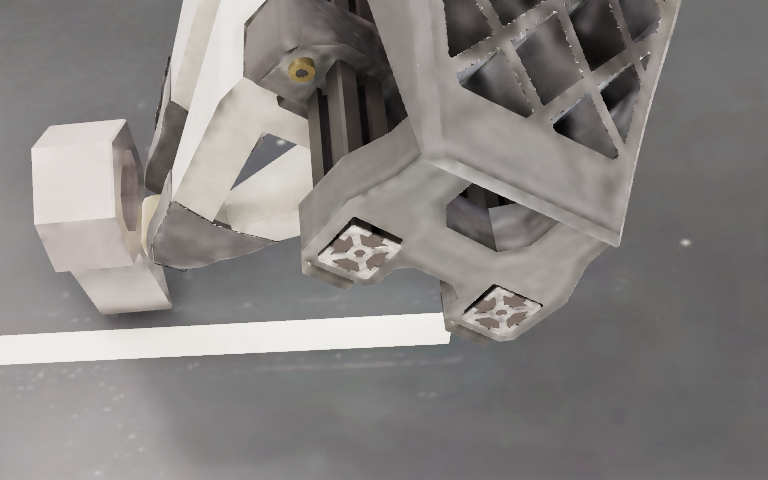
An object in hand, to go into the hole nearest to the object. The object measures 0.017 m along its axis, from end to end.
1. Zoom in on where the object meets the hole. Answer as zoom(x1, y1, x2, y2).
zoom(10, 110, 250, 350)
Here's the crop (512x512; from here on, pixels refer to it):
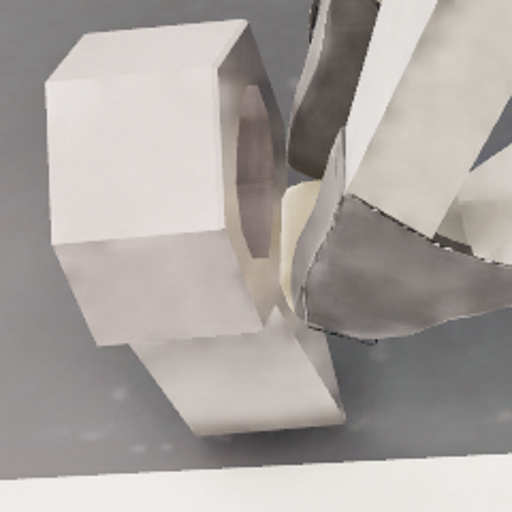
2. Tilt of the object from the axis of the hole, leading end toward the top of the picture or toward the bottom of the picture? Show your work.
Leading end at (284, 251)
10 mm back along its center line: (379, 238)
If it were straight, that would be at (378, 243)
The difference has a component of 4.3 px toward the top of the picture
At about 9.55 px/mm, that's 4.3 / 9.55 = 0.5 mm
Its tail end leans asin(0.5 / 10) = 3° that way, so its leading end points toward the bottom of the picture
Answer: down
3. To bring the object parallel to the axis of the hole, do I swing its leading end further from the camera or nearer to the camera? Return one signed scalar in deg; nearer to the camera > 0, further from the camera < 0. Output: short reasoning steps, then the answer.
If it were straight, the object would be seen about 77° from end-on
It's seen about 80° from end-on
Its tail end leans 80 - 77 = 3° further from the camera, so its leading end points nearer to the camera
Answer: -3
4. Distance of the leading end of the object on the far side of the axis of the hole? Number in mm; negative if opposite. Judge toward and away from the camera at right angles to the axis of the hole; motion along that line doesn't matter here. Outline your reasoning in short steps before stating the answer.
Leading end at (284, 251), hole at (256, 174)
Gap along the axis ≈ 1.6 mm
Pushed straight in, it lands at (270, 252)
Its miss has a component of 6.9 px further from the camera
Scale that way ≈ 2.22 px/mm
Offset = 6.9 / 2.22 = 3.1 mm
Answer: +3.1
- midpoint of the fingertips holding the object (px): (316, 236)
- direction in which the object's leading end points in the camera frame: [-0.99, 0.13, 0.03]
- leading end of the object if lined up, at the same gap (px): (270, 172)
